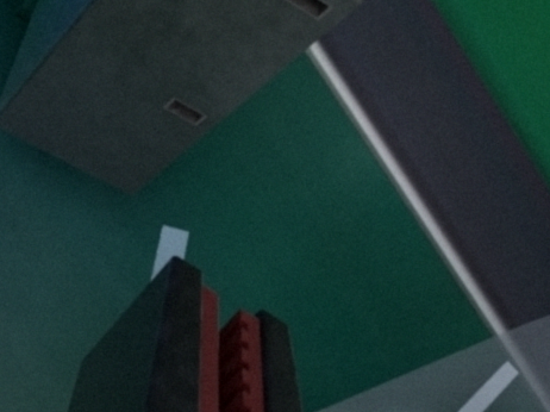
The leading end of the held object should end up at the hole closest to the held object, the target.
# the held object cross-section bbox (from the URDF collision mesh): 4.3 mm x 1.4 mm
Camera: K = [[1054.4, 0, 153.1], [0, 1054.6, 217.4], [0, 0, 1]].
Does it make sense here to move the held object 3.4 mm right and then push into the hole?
No. That move goes the wrong way. Swing the held object's rear end 17 deg away from the camera, pivoting on its leading end. Twist it 21 deg clockwise, as seen from its rear end. Shift the held object 3.4 mm left. Then slide it straight in.

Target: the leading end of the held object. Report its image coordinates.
(175, 231)

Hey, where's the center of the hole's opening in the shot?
(185, 111)

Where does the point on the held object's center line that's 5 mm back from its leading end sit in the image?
(171, 251)

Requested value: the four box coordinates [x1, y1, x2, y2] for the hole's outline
[166, 99, 203, 123]

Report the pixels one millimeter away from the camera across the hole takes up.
3.5

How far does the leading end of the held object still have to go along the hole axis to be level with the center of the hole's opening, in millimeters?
25.2 mm

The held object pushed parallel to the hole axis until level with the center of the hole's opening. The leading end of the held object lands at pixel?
(203, 114)
